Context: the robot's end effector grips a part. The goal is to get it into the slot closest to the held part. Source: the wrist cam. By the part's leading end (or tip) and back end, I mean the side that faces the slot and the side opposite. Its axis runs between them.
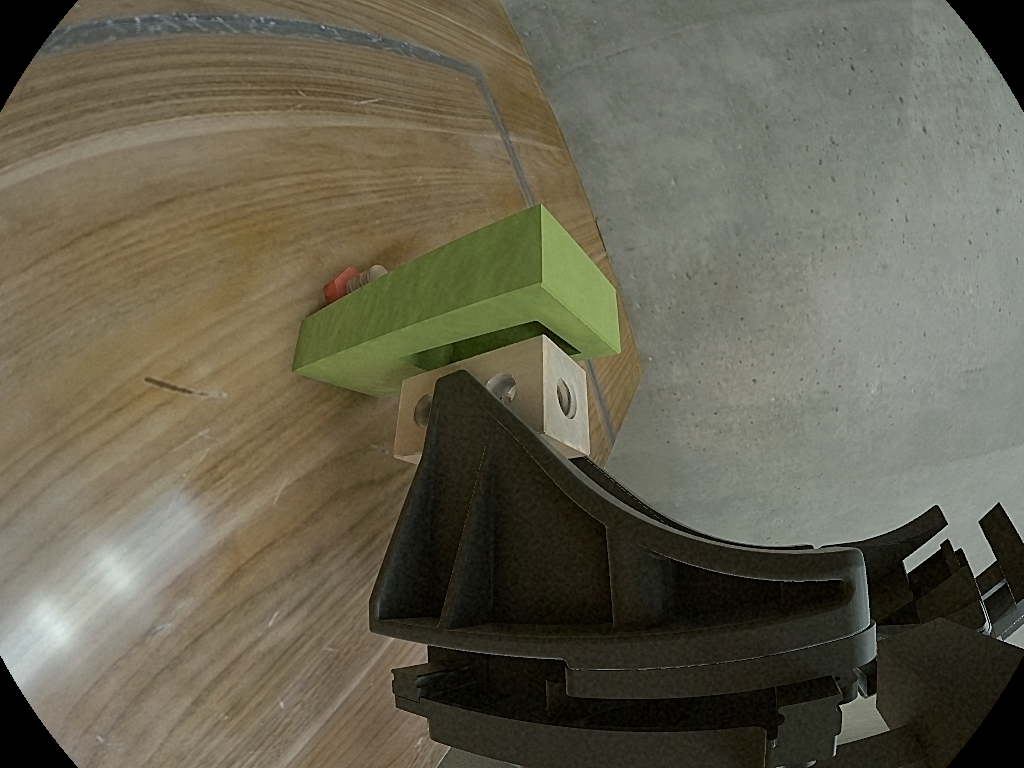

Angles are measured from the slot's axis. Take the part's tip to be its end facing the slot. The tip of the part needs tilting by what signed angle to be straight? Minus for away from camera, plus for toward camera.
+8.1°

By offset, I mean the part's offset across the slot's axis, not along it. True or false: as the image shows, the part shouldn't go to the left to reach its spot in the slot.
False

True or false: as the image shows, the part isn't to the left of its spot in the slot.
True
